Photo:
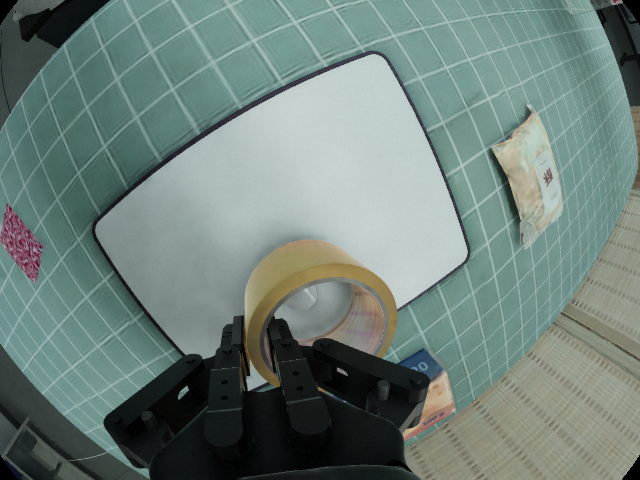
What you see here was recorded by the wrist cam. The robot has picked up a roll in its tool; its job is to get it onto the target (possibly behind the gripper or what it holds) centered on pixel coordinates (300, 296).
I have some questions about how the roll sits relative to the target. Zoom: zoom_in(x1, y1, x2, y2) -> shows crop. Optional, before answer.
zoom_in(200, 200, 400, 400)
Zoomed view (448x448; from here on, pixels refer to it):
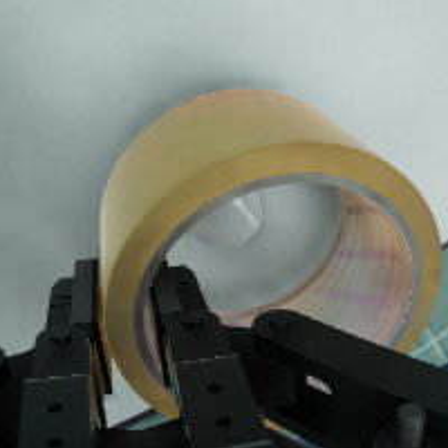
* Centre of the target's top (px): (224, 215)
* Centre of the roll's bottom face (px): (238, 221)
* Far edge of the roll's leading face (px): (267, 324)
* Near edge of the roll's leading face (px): (205, 93)
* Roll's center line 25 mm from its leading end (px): (256, 256)
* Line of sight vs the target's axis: 26°
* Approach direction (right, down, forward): [-0.18, -0.23, 0.96]
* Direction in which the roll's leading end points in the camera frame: [-0.27, -0.23, 0.93]
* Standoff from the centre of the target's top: 8 mm
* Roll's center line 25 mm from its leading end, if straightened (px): (249, 256)
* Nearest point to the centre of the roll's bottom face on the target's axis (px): (227, 225)
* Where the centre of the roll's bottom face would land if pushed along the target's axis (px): (235, 211)
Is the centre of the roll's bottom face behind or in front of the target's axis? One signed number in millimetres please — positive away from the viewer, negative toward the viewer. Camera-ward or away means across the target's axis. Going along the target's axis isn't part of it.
0
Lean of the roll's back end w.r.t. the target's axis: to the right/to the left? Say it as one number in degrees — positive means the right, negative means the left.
5
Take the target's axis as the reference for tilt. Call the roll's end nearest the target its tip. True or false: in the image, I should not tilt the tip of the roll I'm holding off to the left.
True
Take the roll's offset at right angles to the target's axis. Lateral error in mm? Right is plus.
4 mm
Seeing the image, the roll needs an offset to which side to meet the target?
The left
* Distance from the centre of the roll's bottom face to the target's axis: 4 mm
